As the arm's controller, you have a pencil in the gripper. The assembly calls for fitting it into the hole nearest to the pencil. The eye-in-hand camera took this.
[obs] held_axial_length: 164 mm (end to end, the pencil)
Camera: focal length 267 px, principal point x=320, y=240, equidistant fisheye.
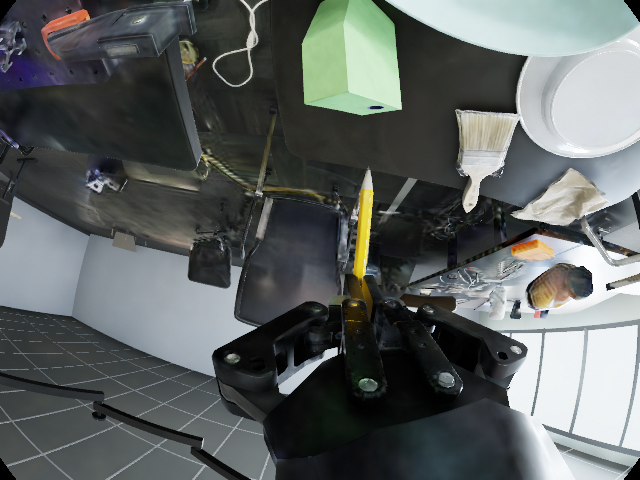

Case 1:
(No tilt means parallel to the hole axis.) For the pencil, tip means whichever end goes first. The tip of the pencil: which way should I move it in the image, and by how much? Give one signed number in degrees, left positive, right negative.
5.7°
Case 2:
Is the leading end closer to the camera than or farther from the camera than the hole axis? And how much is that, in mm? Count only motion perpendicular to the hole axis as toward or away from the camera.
Unclear from this view: somewhere between 5 mm closer and 7 mm farther. A closer look or another angle would help.
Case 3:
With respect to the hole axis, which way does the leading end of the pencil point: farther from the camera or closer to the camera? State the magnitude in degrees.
0.4° closer
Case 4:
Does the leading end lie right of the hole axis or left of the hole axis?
left
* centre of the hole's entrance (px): x=375, y=107
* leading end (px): x=368, y=165
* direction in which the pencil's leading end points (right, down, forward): [0.05, -0.96, -0.29]
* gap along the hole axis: 33 mm
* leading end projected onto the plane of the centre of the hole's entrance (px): x=366, y=109
